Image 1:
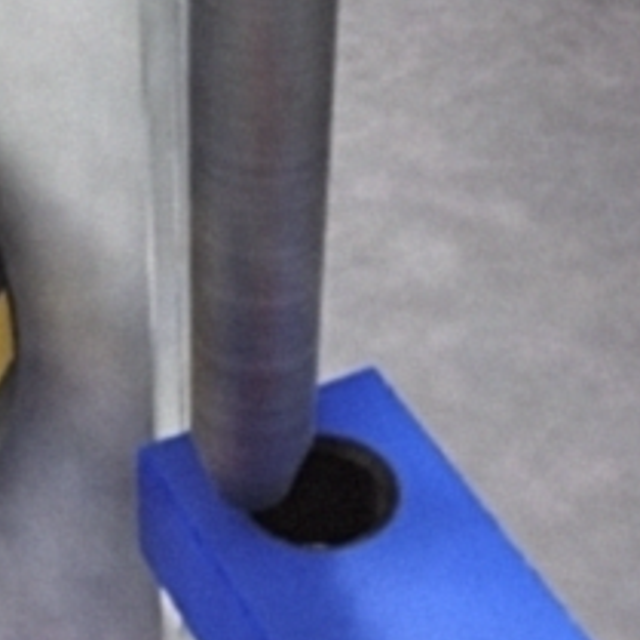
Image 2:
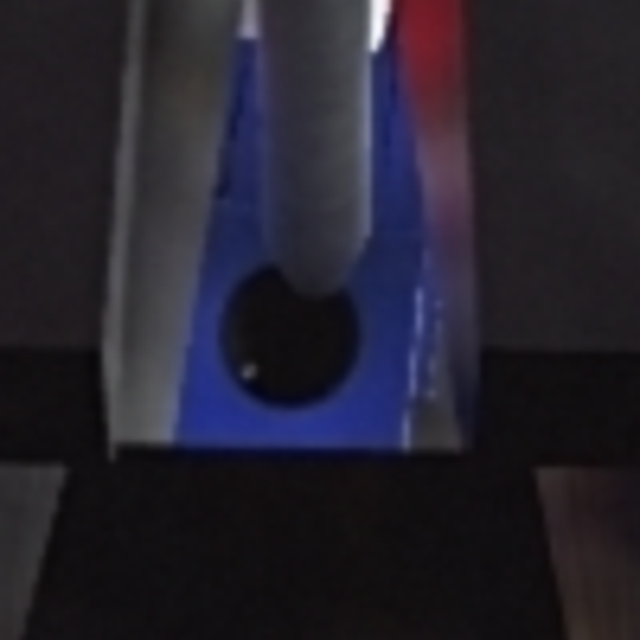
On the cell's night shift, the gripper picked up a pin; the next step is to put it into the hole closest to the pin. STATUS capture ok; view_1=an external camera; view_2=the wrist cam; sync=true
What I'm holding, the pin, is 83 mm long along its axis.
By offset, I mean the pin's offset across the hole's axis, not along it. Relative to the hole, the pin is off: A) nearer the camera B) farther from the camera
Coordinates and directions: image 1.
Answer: A

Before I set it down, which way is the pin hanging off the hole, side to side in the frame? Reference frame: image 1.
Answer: Left

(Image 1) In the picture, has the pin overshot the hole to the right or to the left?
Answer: It has overshot to the left.

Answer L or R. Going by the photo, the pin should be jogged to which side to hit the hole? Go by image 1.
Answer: R
